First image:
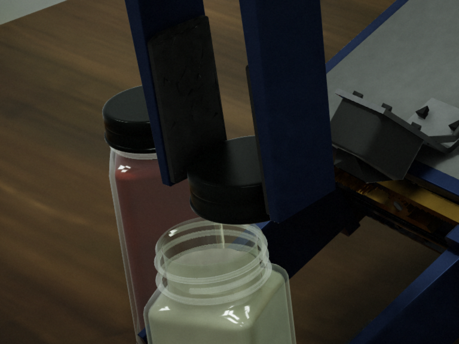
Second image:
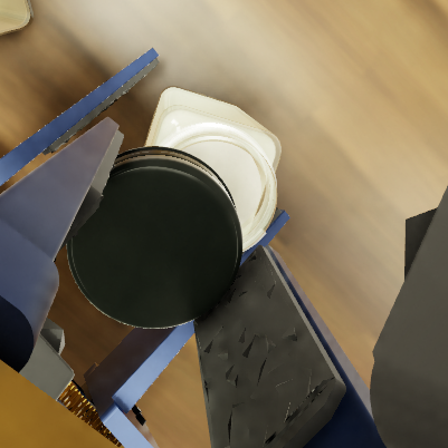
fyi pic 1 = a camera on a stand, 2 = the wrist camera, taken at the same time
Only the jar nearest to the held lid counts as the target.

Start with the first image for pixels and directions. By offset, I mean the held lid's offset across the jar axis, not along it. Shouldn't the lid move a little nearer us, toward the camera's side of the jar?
Yes

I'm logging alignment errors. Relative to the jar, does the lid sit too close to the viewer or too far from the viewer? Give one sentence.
It sits too far from the viewer.

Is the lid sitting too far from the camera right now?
Yes

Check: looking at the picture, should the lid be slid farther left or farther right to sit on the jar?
Farther left

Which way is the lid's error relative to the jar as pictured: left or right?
Right

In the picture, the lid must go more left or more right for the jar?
More left
